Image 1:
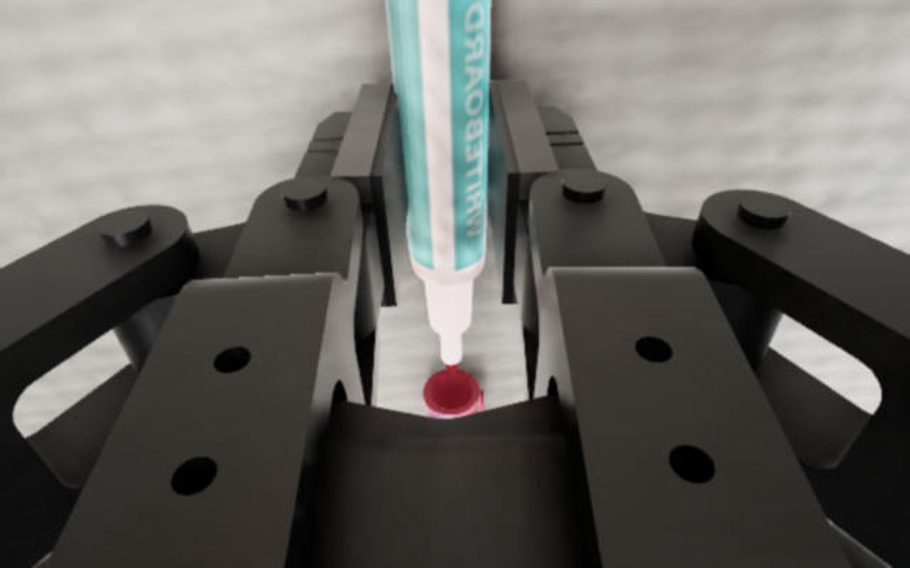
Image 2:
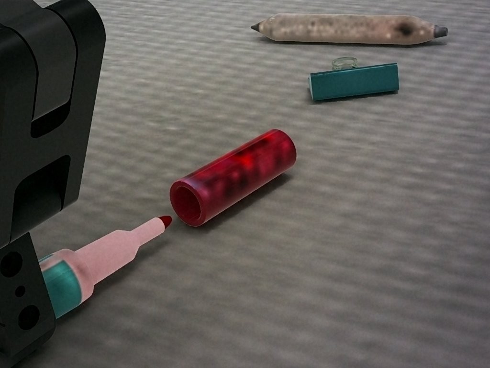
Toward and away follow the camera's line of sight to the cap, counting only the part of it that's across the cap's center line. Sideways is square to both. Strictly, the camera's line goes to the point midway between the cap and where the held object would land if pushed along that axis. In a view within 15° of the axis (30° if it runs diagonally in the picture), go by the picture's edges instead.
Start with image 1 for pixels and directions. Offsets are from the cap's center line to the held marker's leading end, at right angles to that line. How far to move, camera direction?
2 mm toward the camera.
